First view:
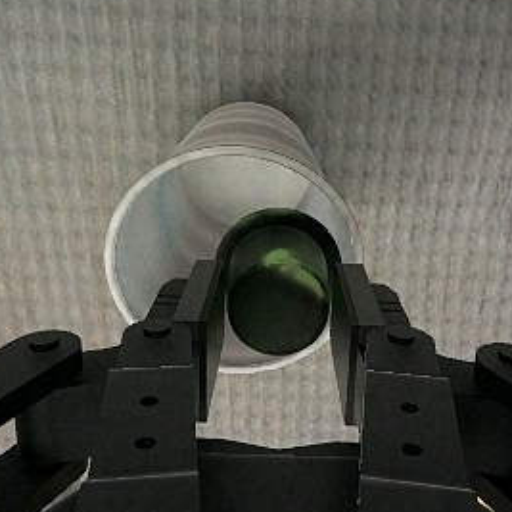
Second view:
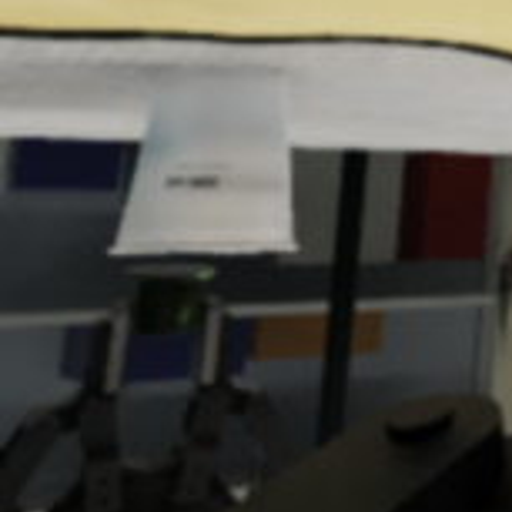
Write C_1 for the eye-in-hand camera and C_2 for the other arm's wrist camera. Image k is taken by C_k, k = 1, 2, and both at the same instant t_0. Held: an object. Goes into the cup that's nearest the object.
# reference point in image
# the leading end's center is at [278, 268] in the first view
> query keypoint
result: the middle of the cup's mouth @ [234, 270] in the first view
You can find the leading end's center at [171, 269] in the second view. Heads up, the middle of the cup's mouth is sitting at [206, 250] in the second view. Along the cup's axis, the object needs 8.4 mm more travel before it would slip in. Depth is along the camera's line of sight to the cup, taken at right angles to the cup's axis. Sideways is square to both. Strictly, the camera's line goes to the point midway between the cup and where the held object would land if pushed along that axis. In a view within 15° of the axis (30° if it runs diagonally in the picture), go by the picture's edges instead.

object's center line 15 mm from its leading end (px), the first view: [278, 289]
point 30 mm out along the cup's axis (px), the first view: [227, 331]
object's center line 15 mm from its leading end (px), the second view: [166, 302]
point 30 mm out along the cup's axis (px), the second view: [199, 316]
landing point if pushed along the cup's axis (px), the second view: [173, 251]
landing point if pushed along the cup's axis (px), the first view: [277, 254]
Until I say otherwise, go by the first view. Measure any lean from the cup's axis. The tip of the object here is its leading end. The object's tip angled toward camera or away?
away
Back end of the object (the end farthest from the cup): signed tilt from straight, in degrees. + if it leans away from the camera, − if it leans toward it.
-10°
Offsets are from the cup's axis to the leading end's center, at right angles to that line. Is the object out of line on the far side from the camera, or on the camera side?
On the camera side, 6 mm.
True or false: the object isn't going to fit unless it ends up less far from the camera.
False
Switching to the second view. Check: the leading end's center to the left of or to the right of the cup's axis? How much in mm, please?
13 mm left
